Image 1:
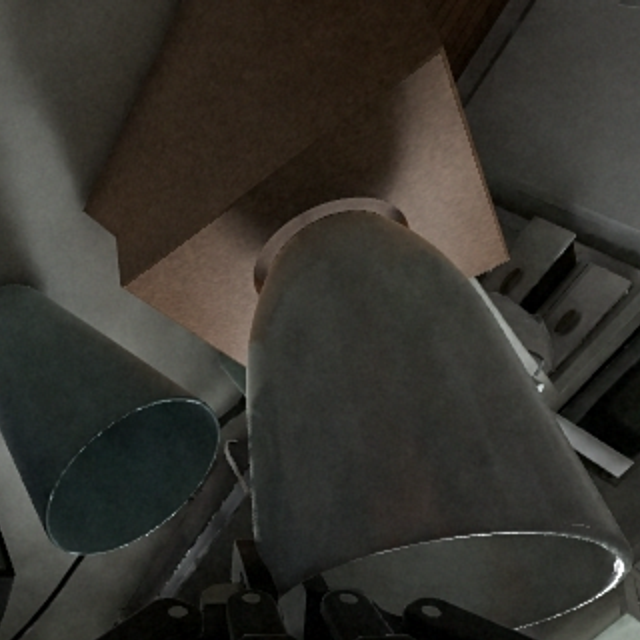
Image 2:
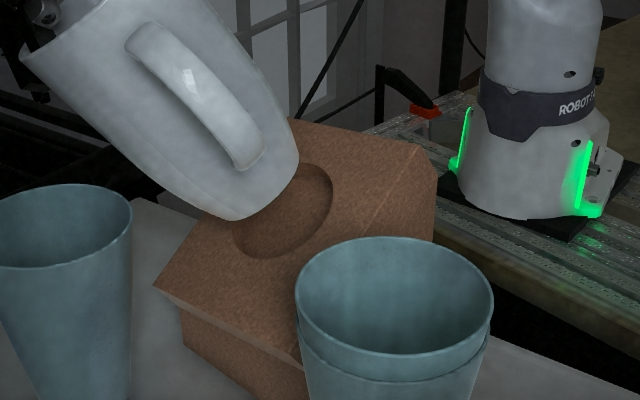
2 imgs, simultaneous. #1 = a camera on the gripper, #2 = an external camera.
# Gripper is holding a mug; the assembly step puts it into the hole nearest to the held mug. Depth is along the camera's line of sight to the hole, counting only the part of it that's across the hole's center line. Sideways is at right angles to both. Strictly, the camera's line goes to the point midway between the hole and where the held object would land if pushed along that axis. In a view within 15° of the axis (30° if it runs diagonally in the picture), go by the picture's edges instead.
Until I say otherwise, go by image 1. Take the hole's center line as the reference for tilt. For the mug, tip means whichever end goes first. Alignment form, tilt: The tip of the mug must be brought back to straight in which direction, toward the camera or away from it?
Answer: The tip must be brought back 13.2° toward the camera.

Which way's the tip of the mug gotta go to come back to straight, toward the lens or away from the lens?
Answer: Toward

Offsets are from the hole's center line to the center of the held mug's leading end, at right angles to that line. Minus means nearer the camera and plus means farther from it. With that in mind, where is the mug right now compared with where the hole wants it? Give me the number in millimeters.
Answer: -10.9 mm

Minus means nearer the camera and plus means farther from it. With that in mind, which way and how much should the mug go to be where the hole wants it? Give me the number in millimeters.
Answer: +10.9 mm
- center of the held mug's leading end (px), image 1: (337, 278)
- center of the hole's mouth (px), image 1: (329, 263)
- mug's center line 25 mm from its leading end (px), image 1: (348, 316)
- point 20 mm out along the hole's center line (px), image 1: (338, 298)
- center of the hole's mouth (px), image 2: (281, 209)
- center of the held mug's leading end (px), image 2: (259, 183)
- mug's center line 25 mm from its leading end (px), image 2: (234, 155)
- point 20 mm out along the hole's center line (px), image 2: (264, 190)
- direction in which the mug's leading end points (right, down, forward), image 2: [0.57, 0.66, 0.50]
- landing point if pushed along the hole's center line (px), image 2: (273, 200)
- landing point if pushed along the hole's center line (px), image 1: (328, 246)
